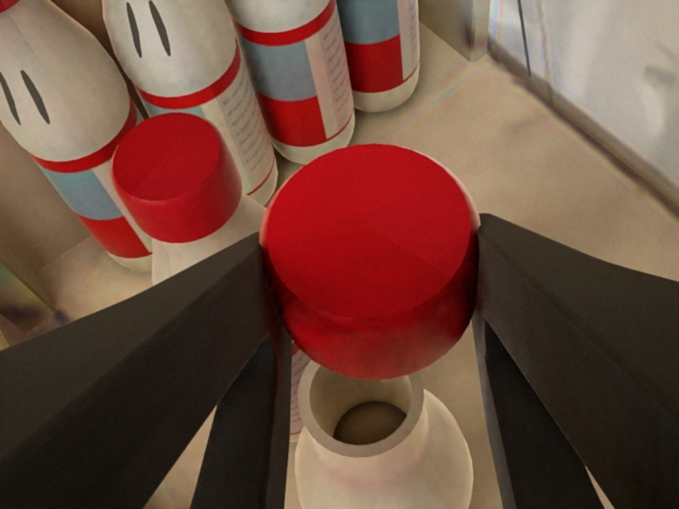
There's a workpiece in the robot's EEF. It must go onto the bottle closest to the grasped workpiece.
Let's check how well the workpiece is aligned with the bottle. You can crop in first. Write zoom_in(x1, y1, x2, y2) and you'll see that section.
zoom_in(160, 89, 580, 509)
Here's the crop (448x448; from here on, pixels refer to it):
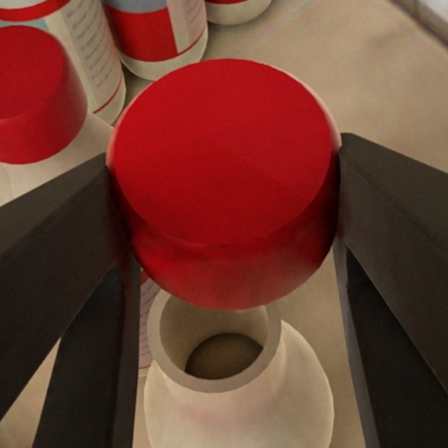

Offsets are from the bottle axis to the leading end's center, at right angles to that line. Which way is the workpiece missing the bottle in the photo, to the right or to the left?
It's missing it to the right.

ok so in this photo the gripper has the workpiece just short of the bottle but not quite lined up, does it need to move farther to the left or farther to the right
farther to the left

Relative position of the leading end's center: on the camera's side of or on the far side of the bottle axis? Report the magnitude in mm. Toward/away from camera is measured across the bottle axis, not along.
0.6 mm to the far side

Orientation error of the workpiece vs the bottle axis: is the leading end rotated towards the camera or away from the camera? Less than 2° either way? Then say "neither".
neither
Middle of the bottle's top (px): [213, 325]
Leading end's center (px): [230, 209]
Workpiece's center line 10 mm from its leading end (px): [224, 166]
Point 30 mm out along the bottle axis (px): [190, 247]
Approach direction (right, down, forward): [0.12, 0.48, 0.87]
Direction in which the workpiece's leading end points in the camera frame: [0.11, 0.49, 0.87]
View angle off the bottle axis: 19.3°
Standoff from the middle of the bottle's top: 36.5 mm
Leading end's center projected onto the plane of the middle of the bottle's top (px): [248, 313]
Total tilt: 0.6°
